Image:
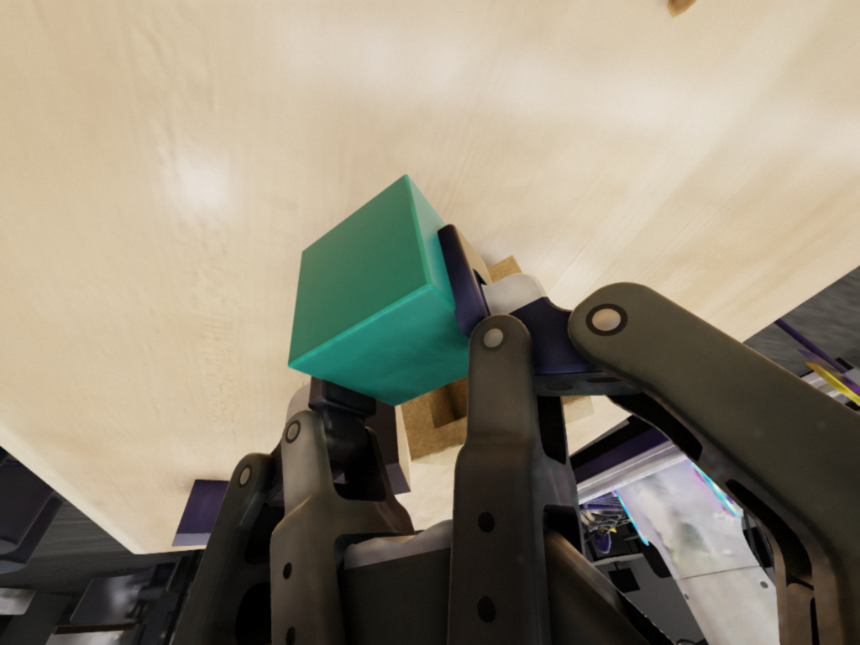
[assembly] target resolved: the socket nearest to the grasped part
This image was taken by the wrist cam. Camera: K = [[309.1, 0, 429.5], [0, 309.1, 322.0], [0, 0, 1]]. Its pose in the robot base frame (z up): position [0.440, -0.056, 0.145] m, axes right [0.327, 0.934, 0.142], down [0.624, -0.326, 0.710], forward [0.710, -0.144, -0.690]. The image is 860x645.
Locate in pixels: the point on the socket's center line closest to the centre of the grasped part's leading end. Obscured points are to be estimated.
(438, 334)

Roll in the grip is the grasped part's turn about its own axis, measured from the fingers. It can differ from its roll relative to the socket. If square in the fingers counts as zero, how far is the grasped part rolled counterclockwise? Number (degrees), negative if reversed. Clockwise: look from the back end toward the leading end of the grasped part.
-0.7

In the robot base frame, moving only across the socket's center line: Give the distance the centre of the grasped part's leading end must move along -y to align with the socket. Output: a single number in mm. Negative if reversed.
-0.3

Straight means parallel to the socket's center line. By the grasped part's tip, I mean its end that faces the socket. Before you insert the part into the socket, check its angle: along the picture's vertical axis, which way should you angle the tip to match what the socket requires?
Up

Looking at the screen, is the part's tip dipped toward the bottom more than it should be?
Yes

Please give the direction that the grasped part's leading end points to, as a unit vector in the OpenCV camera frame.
[0.53, 0.43, 0.73]

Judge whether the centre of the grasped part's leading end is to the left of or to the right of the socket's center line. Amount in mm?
0.8 mm left

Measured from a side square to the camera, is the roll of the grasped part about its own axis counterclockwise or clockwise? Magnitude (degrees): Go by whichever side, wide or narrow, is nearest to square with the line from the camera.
32.3° clockwise

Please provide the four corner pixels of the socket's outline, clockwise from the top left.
(412, 336), (496, 294), (539, 387), (434, 429)

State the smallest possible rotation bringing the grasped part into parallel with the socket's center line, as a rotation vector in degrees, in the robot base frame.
[-2, 4, -4]

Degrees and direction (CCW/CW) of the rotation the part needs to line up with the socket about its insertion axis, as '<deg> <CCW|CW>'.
2.6 CCW

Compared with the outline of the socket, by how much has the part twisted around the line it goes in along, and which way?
Clockwise, 2.6°.

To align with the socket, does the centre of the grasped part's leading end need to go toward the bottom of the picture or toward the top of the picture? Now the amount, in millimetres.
1.9 mm down

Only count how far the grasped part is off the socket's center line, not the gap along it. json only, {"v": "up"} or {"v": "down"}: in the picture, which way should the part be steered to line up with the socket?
{"v": "down"}

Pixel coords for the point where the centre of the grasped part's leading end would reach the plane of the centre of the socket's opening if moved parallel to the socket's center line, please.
(465, 355)

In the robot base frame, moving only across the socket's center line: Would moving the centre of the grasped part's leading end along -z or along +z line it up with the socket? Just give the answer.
+z

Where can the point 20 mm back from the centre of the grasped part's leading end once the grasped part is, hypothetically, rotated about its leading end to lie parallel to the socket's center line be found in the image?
(408, 307)

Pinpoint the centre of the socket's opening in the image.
(467, 358)

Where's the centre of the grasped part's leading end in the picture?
(436, 330)

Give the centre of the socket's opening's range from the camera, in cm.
14.0 cm

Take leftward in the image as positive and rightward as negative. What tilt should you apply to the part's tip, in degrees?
4.9°

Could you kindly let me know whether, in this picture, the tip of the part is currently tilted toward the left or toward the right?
The tip is tilted toward the right.
